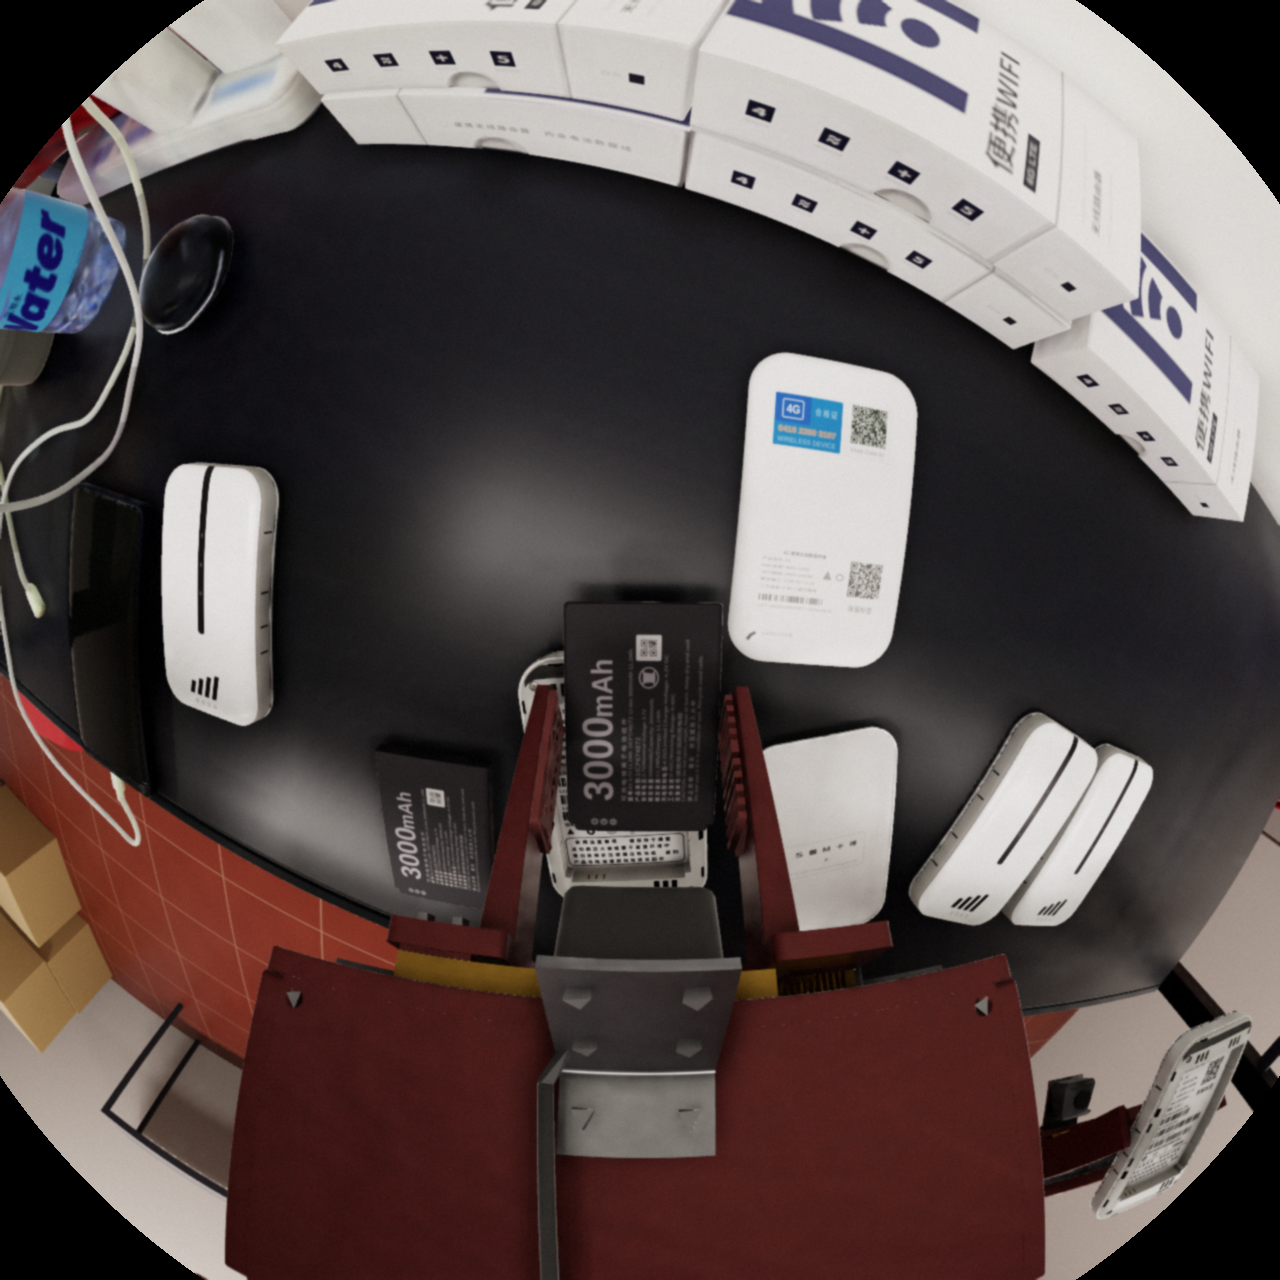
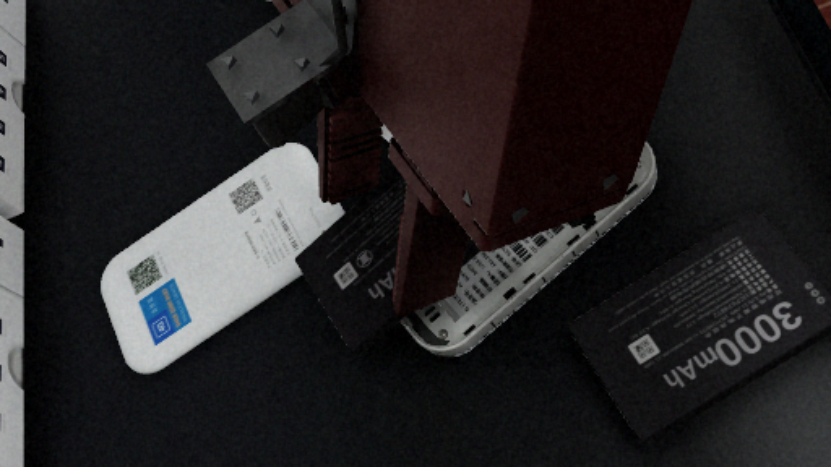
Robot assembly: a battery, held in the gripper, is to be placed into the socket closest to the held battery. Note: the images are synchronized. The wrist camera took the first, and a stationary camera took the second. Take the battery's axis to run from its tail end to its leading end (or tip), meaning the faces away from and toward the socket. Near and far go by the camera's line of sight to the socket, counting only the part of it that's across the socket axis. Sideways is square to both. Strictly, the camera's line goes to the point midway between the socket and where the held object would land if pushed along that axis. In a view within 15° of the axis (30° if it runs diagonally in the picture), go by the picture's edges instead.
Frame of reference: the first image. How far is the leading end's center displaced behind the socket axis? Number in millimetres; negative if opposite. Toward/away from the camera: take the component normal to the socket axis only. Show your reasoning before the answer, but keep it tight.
The first image: leading end at (642, 718), socket at (619, 798)
The second image: leading end at (406, 242), socket at (496, 207)
Let g be the gap along the axis, d the offset away from the first image's camera, and s the offset to the right in the first image
s ≈ 6.3 mm
In the first image it looks -26.1 mm out along the axis: 0.52 g + 0.85 d - 0.03 s = -26.1
In the second image it looks -34.2 mm across the axis (right is positive): 1.0 d - 0.04 s = -34.2
Solving: g = 5.7 mm, d = -33.9 mm
=> -33.9
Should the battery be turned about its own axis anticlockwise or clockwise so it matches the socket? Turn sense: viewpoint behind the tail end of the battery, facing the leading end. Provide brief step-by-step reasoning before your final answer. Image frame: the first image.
Across its leading end, its midline runs from (567, 717) to (716, 718)
Matched to the socket, that would run from (567, 723) to (716, 713)
So it's rolled about 5° clockwise
=> Anticlockwise
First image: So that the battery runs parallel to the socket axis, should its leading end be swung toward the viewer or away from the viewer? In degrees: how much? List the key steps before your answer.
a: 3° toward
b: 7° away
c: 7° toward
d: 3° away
If it were straight, the battery would be seen about 23° from end-on
It's seen about 16° from end-on
Its tail end leans 23 - 16 = 7° toward the viewer, so its leading end points away from the viewer
=> c
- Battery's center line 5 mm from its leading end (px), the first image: (642, 723)
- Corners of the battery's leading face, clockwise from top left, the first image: (565, 600), (720, 602), (711, 822), (570, 822)
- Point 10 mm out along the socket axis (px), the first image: (617, 813)
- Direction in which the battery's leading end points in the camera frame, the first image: [0.00, -0.12, 0.99]
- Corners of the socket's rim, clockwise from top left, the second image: (378, 234), (535, 99), (623, 177), (454, 324)
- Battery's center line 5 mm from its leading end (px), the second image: (399, 237)
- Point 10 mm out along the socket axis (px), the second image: (488, 194)
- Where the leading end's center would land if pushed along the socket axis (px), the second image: (411, 248)
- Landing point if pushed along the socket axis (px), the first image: (642, 712)
